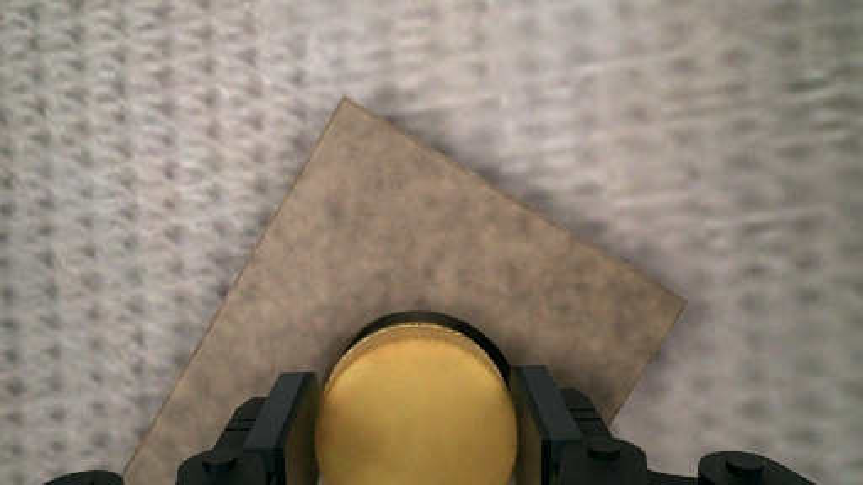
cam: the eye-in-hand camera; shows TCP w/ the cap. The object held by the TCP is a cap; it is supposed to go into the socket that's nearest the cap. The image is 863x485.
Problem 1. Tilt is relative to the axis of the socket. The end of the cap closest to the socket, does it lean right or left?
It leans left.

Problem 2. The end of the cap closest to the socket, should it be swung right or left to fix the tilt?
It should be swung right.

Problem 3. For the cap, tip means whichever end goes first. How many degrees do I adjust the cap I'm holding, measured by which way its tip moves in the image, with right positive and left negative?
10°

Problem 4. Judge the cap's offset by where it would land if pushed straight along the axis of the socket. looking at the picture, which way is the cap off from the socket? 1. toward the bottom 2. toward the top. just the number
2

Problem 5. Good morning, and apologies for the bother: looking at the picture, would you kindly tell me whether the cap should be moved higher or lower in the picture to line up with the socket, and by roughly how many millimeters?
Lower, by 1 mm

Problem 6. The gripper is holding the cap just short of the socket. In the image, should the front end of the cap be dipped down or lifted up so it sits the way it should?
down
